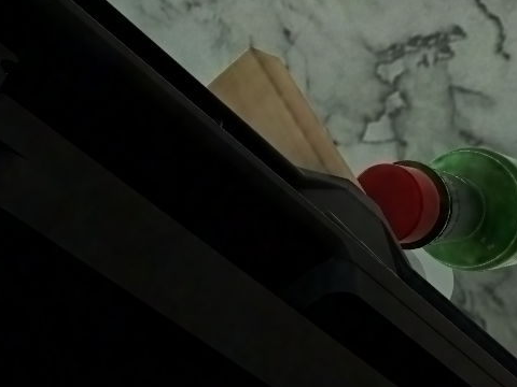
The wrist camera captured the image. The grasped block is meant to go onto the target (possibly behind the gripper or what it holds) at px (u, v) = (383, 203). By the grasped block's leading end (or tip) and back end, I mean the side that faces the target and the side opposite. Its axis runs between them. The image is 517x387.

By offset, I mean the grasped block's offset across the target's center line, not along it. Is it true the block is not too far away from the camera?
No
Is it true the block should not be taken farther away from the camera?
Yes
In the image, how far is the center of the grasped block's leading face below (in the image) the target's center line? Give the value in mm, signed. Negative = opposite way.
+0.5
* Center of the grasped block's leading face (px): x=315, y=201
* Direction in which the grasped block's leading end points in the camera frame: [0.45, 0.05, 0.89]
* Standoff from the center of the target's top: 26.0 mm
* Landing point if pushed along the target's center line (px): x=358, y=203
